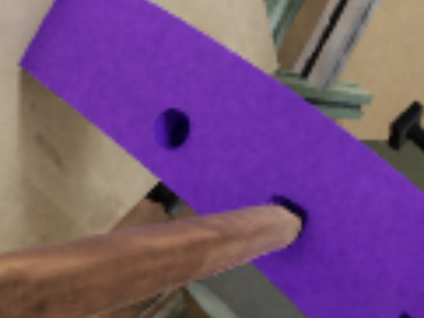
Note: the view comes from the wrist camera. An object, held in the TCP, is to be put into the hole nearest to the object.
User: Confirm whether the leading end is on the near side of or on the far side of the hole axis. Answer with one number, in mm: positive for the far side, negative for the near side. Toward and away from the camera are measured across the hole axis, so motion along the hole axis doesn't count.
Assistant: -0.9
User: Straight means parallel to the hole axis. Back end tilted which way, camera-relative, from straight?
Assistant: Toward the camera.
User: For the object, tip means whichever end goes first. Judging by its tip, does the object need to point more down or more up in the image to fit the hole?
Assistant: down
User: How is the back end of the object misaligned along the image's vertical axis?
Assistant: Tilted down
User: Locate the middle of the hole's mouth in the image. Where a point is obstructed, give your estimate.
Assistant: (281, 220)
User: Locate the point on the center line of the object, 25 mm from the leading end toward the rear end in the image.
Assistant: (256, 230)
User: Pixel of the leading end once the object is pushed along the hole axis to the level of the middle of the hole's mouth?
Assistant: (283, 225)
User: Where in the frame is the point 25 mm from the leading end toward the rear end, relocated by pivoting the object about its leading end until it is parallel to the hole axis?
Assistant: (253, 218)
